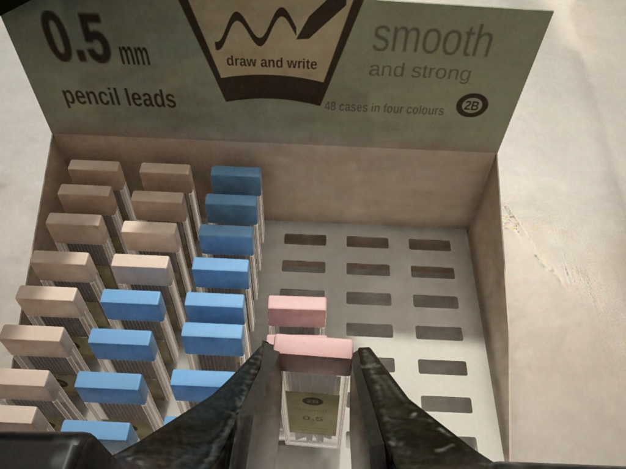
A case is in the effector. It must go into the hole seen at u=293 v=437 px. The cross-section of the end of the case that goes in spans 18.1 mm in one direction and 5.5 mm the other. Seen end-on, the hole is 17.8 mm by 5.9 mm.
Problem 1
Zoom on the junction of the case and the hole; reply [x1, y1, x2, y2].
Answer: [230, 319, 380, 469]
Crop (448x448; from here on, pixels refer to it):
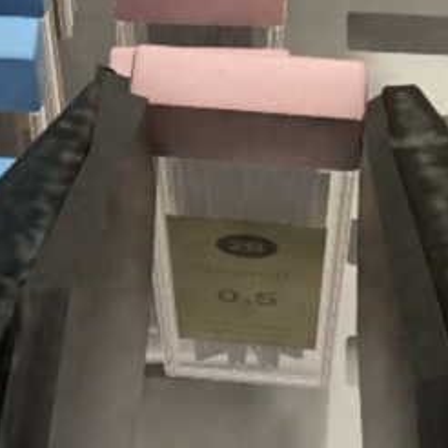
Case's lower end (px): [249, 359]
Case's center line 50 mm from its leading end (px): [249, 192]
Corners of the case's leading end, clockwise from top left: [170, 327], [332, 341], [329, 392], [164, 378]
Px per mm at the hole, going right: 8.9
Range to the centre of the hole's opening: 21.5 cm
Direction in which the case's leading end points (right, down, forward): [0.00, 0.57, 0.82]
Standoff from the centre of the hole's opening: 3.0 mm
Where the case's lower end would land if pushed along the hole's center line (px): [248, 369]
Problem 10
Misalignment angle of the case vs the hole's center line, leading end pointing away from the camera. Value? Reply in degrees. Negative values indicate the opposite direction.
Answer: 4
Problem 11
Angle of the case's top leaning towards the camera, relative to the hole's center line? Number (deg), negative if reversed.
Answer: 4
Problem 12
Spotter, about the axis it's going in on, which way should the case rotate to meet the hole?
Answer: Counterclockwise
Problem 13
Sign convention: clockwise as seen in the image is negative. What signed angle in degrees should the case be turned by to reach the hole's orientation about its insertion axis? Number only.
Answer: 3
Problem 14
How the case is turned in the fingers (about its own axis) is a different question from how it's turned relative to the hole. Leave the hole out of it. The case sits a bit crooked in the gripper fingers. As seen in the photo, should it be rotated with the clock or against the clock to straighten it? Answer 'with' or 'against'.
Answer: against
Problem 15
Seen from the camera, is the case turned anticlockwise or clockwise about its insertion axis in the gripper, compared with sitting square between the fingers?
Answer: Clockwise
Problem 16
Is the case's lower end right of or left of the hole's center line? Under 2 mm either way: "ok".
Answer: Right
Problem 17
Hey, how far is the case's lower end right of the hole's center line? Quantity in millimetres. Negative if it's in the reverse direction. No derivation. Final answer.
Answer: 6.5
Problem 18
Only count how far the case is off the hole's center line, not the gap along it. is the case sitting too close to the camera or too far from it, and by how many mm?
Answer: too close to the camera, 1.6 mm
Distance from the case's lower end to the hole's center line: 6.7 mm
